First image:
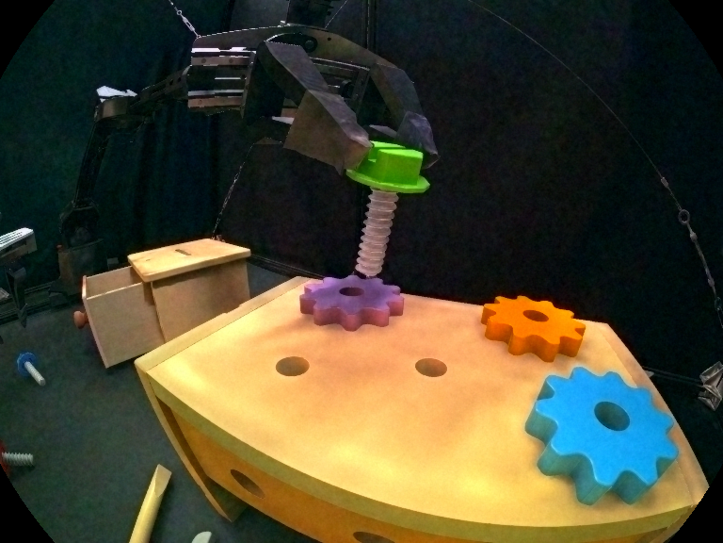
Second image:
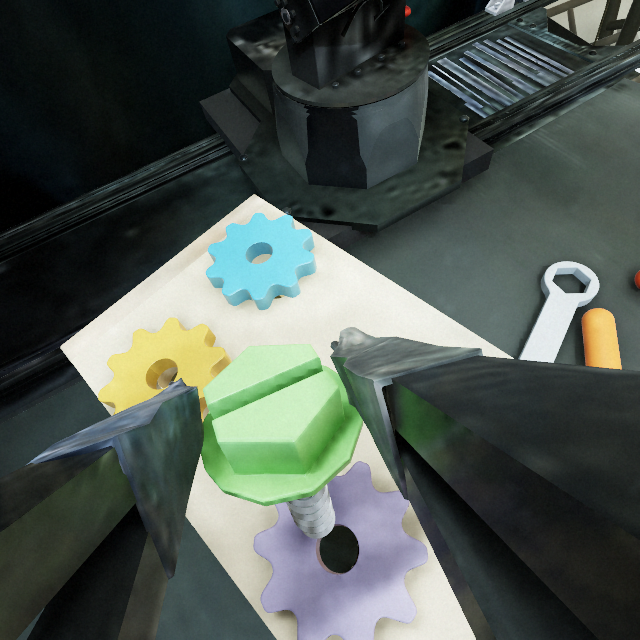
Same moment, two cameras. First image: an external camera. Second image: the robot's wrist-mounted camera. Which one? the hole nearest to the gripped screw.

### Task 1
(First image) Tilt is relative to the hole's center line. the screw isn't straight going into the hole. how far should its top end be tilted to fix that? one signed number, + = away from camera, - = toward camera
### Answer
+17°
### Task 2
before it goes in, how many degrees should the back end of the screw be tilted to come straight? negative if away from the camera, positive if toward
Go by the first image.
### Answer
-17°
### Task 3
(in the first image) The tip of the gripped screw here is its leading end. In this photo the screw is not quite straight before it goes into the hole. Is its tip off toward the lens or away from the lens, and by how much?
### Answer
Away from the lens, 17°
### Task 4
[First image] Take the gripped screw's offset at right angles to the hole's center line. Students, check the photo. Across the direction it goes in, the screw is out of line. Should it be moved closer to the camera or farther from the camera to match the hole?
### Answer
Farther
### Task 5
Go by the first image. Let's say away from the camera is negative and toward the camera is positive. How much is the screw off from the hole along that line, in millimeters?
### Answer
+5.2 mm
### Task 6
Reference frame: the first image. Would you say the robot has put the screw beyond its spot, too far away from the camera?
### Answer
No
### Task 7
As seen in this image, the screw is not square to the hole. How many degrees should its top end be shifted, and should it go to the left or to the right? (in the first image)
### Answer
8 degrees, to the left
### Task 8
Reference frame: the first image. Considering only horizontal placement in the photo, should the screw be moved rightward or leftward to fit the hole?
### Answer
It should be moved leftward.
